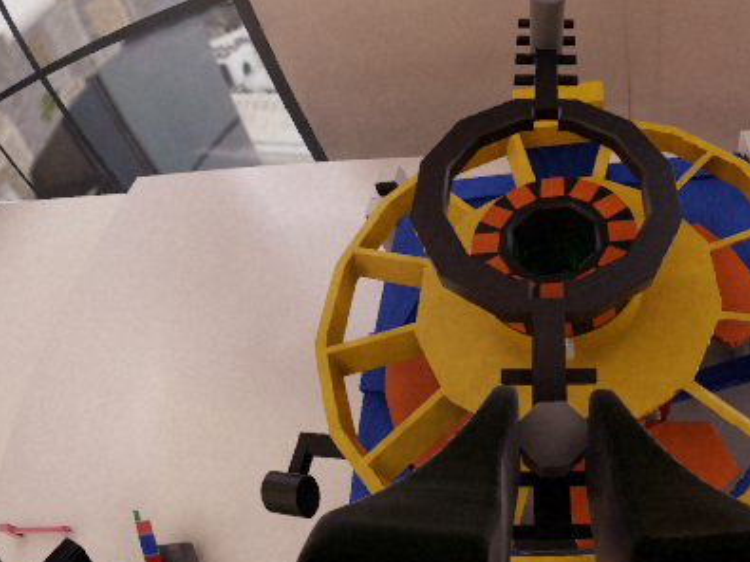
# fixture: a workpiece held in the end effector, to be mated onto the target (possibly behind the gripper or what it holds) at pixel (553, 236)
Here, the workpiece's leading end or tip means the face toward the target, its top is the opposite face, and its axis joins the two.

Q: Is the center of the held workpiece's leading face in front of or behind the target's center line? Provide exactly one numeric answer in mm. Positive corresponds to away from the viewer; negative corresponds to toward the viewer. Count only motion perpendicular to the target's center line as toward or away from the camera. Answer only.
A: -0.2
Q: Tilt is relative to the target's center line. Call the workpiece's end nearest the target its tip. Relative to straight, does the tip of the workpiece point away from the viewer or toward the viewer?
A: away
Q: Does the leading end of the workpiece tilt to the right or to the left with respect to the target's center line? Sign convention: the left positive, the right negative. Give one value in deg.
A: 8
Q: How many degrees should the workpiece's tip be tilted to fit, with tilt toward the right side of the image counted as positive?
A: 8°
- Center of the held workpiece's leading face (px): (546, 203)
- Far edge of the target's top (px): (541, 178)
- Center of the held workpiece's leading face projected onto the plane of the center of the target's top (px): (553, 236)
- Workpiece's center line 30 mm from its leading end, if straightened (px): (532, 133)
